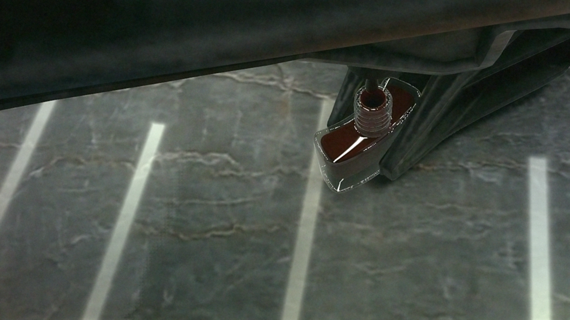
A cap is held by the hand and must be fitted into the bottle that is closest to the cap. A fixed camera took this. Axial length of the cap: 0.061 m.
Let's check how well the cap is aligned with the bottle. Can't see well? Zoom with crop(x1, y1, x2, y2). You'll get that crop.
crop(320, 40, 420, 140)
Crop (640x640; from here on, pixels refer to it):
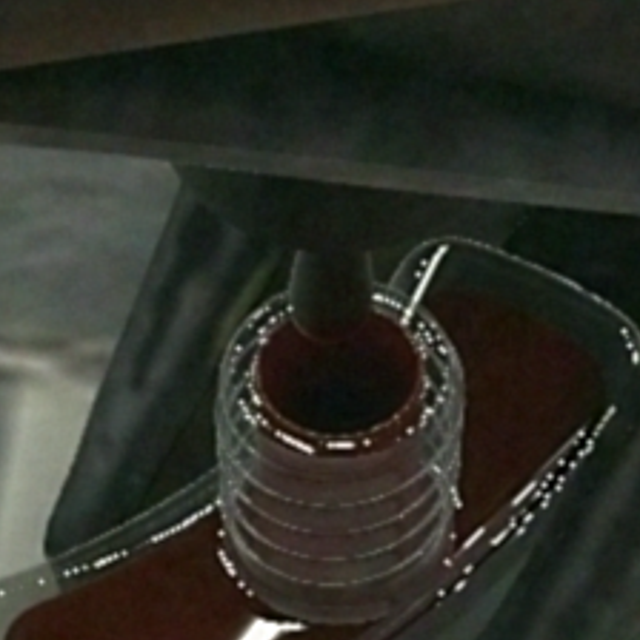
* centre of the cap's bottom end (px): [330, 311]
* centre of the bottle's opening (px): [338, 368]
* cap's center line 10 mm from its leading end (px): [333, 228]
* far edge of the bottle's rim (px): [341, 304]
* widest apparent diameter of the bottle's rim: 156 px
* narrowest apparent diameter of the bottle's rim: 129 px
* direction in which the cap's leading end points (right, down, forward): [0.16, 0.22, 0.96]
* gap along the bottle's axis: 2.2 mm
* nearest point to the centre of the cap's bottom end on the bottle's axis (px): [339, 343]
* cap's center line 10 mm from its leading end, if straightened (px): [335, 185]
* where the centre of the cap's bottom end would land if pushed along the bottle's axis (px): [329, 336]
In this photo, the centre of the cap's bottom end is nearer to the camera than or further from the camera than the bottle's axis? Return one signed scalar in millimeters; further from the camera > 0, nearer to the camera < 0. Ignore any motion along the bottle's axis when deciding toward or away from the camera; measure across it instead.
1.8
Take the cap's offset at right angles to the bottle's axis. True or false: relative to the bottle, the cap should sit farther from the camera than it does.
False
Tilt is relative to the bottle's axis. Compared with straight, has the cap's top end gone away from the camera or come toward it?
Toward
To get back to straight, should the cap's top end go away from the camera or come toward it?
Away
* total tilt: 13 deg
